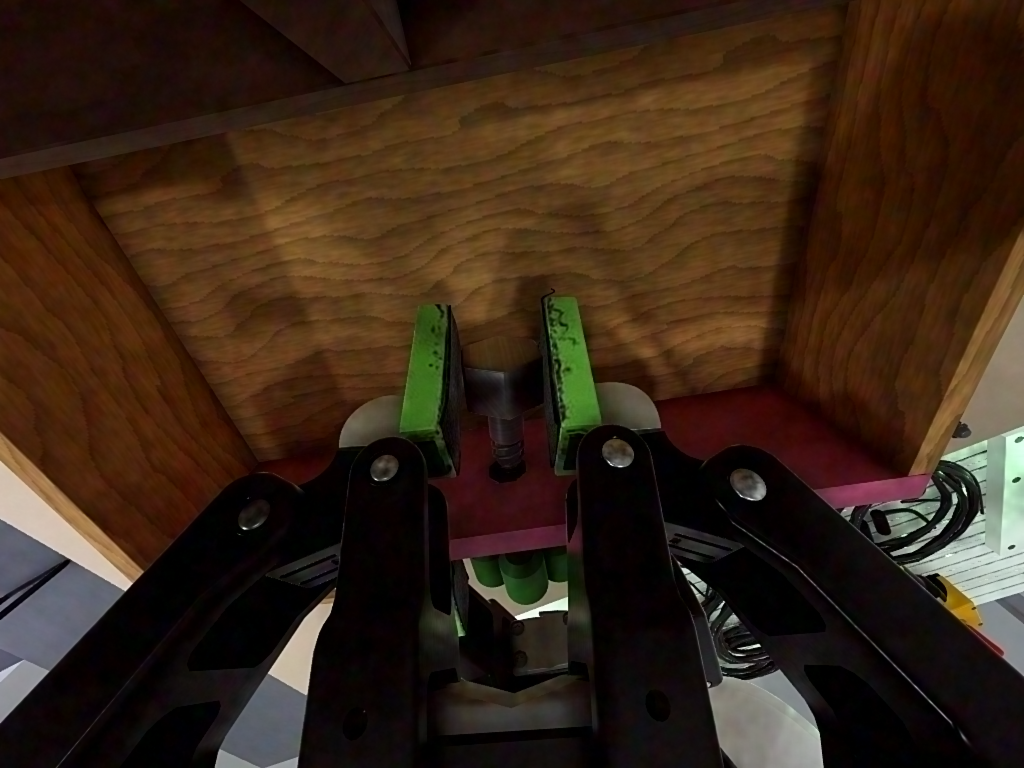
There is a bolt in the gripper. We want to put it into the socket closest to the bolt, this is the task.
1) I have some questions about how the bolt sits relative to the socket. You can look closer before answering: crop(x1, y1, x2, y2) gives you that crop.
crop(420, 340, 590, 510)
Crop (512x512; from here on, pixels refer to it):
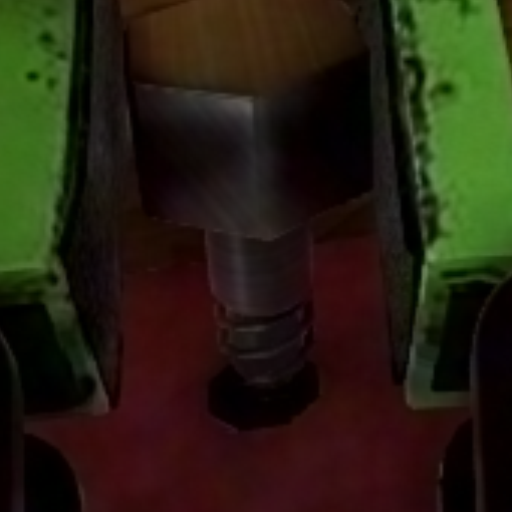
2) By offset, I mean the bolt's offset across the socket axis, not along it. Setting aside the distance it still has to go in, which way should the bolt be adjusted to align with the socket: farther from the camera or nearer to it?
Farther
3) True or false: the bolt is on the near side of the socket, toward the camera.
True
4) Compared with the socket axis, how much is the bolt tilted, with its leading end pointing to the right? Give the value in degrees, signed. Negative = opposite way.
-6
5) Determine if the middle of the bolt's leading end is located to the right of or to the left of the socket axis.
Right
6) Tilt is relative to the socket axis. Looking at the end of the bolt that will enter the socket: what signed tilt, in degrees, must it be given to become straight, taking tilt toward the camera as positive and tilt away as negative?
2°
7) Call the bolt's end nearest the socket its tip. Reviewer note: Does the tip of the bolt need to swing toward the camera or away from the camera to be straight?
The tip needs to swing 2° toward the camera.
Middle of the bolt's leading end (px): (269, 372)
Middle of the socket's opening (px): (262, 382)
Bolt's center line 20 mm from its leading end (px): (256, 204)
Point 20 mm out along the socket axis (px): (225, 219)
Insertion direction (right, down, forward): [0.17, 0.87, 0.47]
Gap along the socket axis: 2.4 mm
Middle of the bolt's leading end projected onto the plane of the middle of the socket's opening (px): (273, 391)
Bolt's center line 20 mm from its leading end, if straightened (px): (231, 204)
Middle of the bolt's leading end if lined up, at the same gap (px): (257, 364)
